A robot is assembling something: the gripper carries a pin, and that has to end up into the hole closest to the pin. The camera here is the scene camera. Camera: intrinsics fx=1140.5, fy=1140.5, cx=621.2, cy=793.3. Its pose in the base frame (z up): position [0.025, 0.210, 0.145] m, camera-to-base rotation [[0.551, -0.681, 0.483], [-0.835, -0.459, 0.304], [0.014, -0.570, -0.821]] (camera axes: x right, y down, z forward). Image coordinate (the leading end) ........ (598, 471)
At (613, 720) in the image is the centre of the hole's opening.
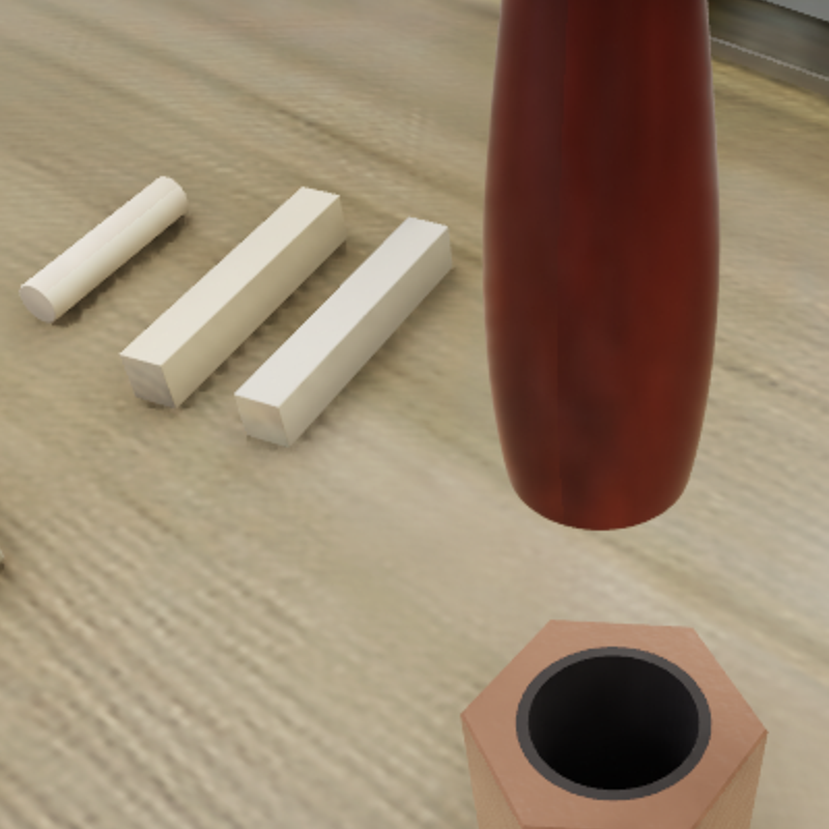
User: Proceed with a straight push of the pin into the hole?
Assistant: No. Shift the pin 2 mm right and 3 mm closer to the camera. Then slide it straight in.
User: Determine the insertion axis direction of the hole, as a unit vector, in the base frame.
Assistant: [0.00, 0.00, -1.00]
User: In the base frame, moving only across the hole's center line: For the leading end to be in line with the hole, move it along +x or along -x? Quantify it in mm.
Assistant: -x, 1 mm
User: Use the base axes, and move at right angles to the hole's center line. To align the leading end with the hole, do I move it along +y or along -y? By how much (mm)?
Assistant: -y, 3 mm
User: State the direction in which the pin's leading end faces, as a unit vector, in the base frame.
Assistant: [0.00, 0.02, -1.00]
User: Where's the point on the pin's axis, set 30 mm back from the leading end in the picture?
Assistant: (602, 131)
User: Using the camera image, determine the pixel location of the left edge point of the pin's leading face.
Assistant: (506, 469)
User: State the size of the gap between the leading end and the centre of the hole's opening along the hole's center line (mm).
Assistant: 33 mm
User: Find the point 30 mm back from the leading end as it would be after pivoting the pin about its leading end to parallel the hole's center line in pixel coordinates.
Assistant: (598, 128)
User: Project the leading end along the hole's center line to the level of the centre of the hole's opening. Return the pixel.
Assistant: (599, 701)
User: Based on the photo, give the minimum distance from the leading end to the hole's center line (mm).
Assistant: 3 mm
